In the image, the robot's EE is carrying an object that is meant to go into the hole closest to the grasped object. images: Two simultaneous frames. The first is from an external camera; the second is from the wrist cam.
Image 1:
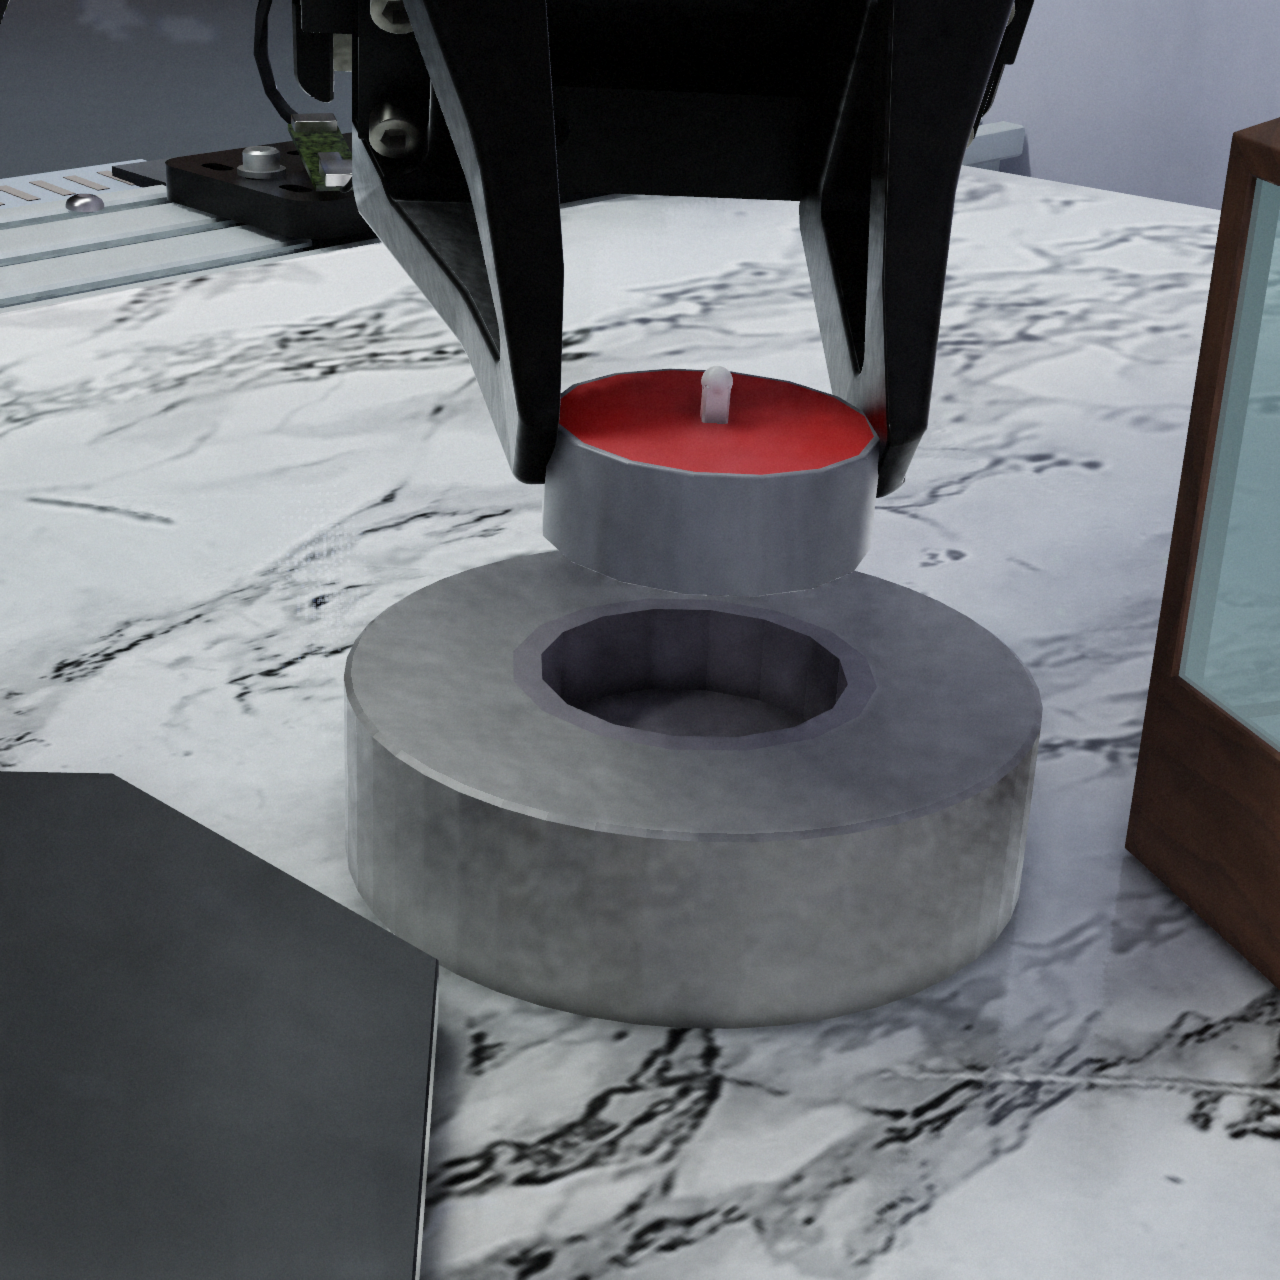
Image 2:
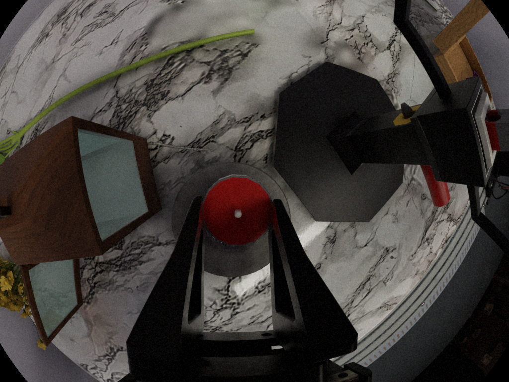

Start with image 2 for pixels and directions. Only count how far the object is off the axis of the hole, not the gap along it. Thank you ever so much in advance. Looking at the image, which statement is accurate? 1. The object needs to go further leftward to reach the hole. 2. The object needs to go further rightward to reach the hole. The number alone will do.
1
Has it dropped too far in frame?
No
